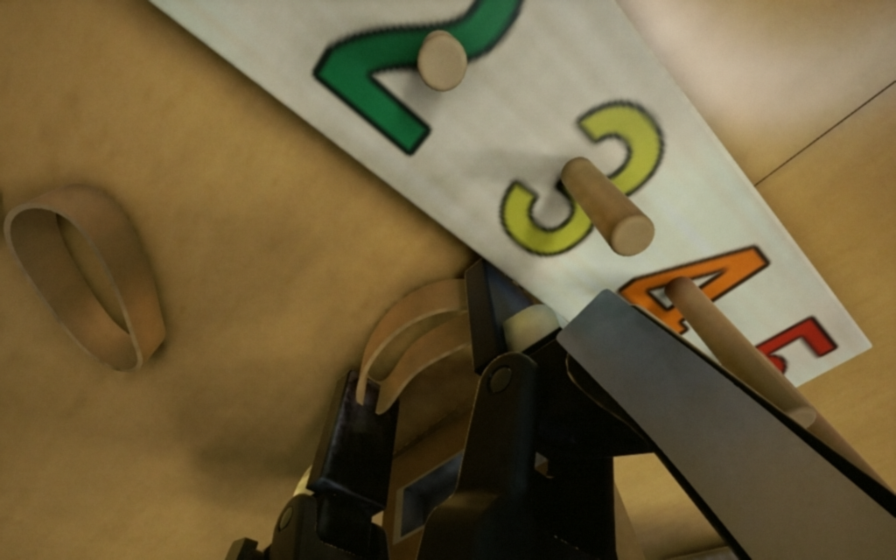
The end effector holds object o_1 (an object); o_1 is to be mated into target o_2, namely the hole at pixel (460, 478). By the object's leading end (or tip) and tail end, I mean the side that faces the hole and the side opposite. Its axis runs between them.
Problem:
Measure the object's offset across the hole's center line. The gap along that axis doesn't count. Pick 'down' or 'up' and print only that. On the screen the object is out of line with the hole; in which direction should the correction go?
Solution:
down
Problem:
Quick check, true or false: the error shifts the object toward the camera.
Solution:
True
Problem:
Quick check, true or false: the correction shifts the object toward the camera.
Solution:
False
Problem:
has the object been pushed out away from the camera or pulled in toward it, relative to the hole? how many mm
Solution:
pulled in toward the camera, 6.7 mm
